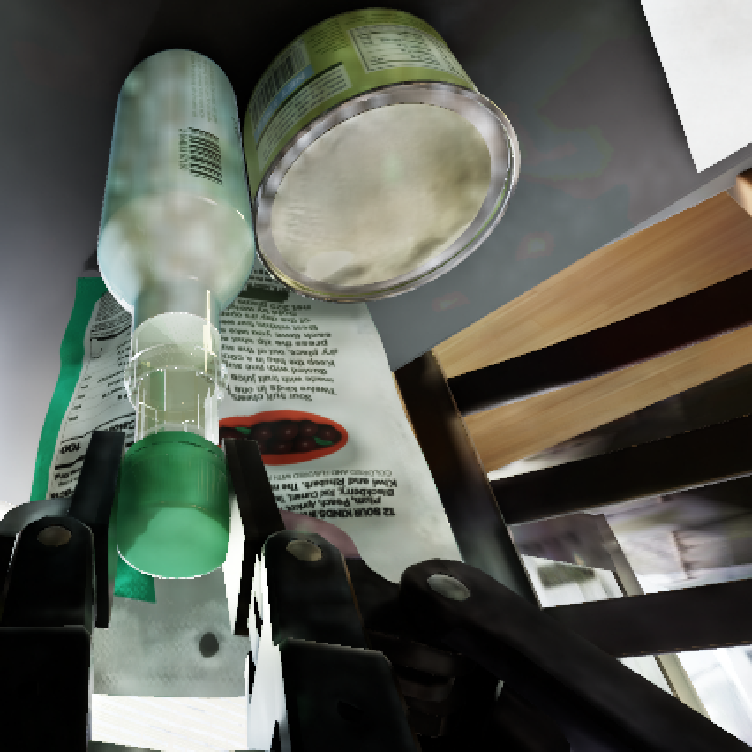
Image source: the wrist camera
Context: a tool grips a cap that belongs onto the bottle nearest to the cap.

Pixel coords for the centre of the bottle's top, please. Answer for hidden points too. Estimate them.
[175, 446]

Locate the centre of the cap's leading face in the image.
[175, 471]

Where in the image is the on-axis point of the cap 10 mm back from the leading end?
[174, 506]

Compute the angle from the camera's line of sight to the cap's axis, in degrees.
45

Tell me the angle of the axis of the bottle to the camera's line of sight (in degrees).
58

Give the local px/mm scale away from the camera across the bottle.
2.3

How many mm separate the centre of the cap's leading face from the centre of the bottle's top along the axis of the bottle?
7.7 mm

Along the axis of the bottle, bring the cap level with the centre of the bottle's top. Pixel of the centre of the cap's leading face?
[175, 442]

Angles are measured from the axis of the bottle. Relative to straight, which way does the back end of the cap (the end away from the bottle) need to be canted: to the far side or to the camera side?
Far side

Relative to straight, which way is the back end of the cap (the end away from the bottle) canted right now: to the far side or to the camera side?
Camera side

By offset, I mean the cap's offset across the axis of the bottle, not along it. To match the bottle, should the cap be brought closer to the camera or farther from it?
Farther
